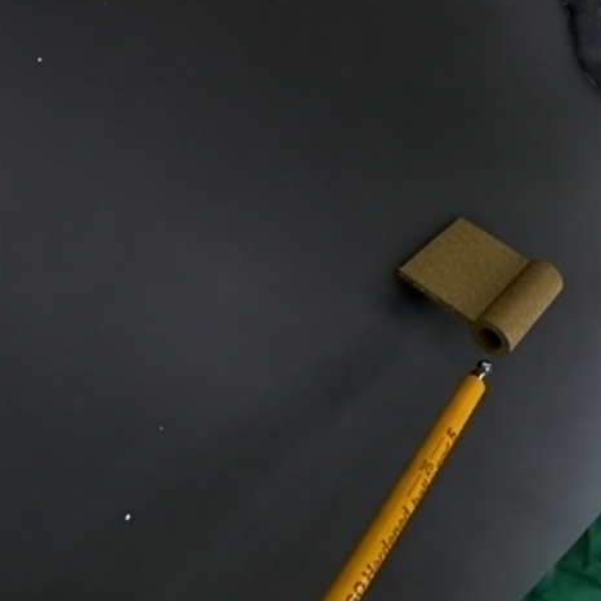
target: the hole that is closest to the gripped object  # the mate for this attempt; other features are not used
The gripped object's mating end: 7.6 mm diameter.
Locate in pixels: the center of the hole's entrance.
(489, 338)
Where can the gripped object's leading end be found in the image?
(486, 363)
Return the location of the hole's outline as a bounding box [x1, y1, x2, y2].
[478, 328, 501, 349]
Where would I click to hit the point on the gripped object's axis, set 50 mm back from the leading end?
(420, 471)
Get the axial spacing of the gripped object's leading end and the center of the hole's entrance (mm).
3 mm
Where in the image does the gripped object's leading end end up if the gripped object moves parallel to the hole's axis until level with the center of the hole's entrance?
(490, 358)
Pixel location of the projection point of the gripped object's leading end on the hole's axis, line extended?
(484, 344)
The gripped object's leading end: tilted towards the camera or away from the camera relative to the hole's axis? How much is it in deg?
away, 13°
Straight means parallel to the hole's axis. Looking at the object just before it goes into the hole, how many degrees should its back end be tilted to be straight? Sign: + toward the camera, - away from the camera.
-13°
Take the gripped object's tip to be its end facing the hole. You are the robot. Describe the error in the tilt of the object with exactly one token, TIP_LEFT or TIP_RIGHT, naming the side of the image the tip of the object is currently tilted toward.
TIP_LEFT
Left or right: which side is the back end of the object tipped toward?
Right
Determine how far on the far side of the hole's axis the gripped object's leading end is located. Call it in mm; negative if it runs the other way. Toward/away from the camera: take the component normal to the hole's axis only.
8
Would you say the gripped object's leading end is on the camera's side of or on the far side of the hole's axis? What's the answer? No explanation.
far side
